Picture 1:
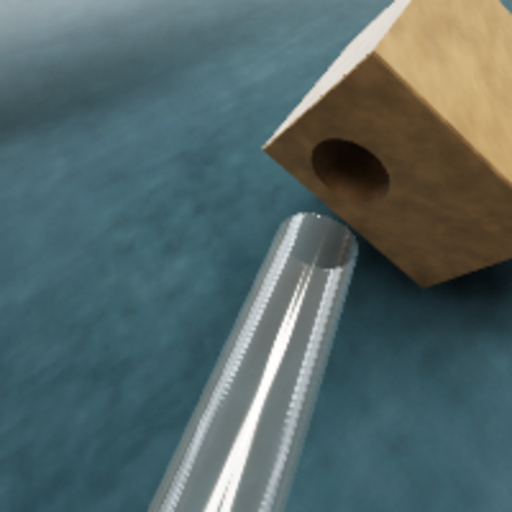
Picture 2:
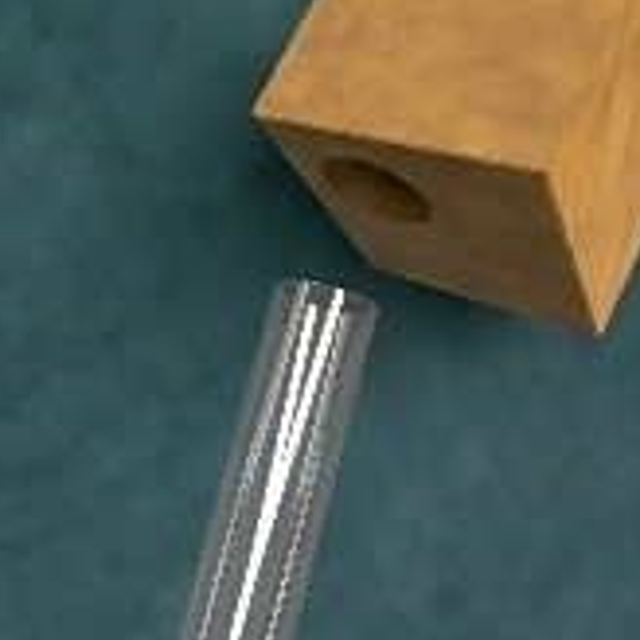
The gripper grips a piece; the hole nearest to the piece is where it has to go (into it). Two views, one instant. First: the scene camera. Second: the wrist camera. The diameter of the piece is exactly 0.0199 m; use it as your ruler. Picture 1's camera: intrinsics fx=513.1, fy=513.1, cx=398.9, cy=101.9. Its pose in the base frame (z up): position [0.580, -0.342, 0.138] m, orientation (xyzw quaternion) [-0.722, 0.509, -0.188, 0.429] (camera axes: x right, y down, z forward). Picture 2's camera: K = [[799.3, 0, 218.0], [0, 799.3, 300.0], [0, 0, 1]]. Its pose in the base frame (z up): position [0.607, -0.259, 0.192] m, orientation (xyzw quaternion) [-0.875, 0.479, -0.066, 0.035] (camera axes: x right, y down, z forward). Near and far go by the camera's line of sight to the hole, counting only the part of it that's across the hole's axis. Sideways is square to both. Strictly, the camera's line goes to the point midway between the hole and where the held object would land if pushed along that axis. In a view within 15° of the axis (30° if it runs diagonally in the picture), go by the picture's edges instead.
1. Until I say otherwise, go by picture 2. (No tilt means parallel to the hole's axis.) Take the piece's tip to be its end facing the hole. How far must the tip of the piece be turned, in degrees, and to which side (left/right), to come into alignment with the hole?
12 degrees, right

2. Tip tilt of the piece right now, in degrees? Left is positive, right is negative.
+12°

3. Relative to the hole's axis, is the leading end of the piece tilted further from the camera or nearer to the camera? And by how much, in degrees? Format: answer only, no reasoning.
1 degree further
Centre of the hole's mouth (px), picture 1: (349, 172)
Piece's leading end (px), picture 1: (318, 242)
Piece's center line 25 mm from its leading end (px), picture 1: (282, 338)
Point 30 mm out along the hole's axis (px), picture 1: (294, 262)
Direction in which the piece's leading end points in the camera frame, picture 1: [0.16, -0.55, 0.82]
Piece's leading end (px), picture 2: (326, 296)
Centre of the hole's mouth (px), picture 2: (375, 191)
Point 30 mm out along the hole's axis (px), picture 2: (303, 330)
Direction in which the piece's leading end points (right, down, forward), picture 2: [0.28, -0.94, 0.18]
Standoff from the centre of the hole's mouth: 0.022 m
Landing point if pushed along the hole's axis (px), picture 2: (377, 197)
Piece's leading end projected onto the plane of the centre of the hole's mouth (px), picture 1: (355, 179)

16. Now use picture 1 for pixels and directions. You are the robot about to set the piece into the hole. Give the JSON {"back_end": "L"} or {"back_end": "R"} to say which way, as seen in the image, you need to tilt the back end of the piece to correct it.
{"back_end": "L"}
